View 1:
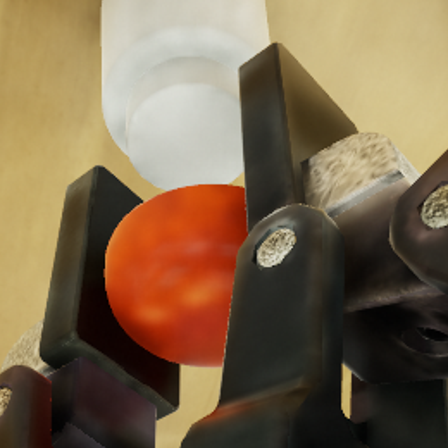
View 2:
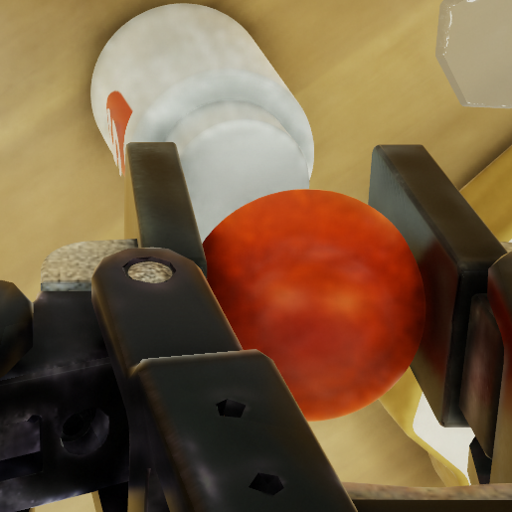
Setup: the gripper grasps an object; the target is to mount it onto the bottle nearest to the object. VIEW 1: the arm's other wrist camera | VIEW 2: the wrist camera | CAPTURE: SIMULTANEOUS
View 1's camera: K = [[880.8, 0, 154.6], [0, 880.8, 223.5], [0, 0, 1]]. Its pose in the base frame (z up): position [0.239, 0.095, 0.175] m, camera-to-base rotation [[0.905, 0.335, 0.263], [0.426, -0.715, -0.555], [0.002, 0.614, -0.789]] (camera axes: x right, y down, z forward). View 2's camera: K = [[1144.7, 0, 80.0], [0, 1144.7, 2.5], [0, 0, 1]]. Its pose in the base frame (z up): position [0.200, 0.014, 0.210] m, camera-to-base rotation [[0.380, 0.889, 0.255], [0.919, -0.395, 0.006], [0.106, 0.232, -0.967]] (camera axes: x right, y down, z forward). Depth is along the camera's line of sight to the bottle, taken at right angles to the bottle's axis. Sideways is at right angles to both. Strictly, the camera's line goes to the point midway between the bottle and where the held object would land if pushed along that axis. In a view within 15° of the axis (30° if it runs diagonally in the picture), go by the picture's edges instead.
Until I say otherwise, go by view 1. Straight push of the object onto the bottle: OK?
Not yet. Tilt the object's rear end 2° to the right and 5° toward the viewer, pivoting on its leading end. Move the object 1.8 mm to the left and 1.3 mm toward the viewer. Then guide it straight on.
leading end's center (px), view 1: (211, 261)
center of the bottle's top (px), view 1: (191, 143)
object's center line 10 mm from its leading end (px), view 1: (212, 315)
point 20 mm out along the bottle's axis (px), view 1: (195, 216)
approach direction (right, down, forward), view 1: [0.00, -0.61, 0.79]
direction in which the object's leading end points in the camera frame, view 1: [0.03, -0.69, 0.73]
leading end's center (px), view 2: (299, 292)
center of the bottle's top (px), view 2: (240, 189)
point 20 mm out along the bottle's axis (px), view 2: (276, 246)
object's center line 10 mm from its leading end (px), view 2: (316, 336)
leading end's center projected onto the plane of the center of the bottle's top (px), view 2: (244, 201)
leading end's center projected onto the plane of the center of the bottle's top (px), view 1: (202, 148)
